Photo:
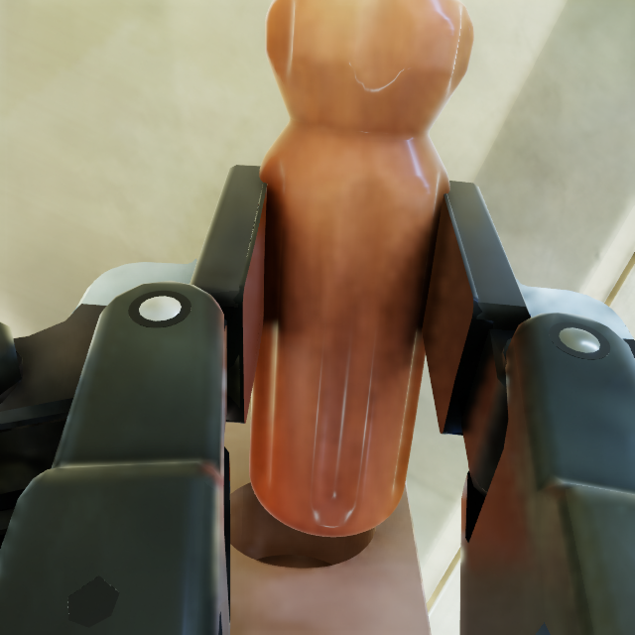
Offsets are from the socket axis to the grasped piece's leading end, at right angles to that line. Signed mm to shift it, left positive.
5.3 mm
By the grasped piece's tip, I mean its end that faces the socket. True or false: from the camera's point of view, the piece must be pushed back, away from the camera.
True
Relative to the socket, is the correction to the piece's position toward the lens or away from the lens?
Away from the lens
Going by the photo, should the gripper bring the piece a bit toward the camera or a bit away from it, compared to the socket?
A bit away from the camera, 1.8 mm.
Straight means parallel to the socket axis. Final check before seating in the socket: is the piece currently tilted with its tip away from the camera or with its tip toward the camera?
It is tilted with its tip 9° away from the camera.
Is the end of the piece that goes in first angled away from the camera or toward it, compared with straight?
away
